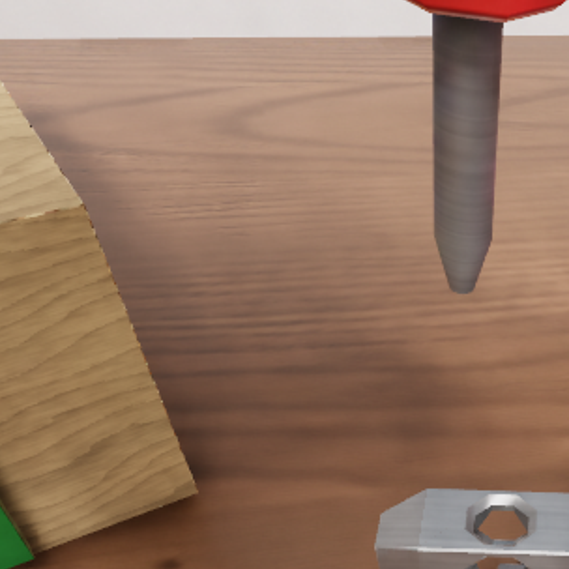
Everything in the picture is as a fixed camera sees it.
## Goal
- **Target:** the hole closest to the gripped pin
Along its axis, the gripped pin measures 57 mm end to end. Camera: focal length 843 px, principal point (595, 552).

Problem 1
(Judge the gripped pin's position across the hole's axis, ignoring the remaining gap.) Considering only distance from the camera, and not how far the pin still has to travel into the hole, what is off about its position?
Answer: It is too far from the camera

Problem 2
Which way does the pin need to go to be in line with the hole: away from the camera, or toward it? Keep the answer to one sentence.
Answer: It needs to go toward the camera.

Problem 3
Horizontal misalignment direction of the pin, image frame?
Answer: left

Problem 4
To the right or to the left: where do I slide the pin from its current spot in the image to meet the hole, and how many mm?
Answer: To the right, 3.5 mm

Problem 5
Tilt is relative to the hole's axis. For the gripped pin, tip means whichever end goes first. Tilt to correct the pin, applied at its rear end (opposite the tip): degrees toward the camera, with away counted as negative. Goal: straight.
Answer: -2°

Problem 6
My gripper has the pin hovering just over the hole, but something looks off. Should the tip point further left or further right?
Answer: Further right.
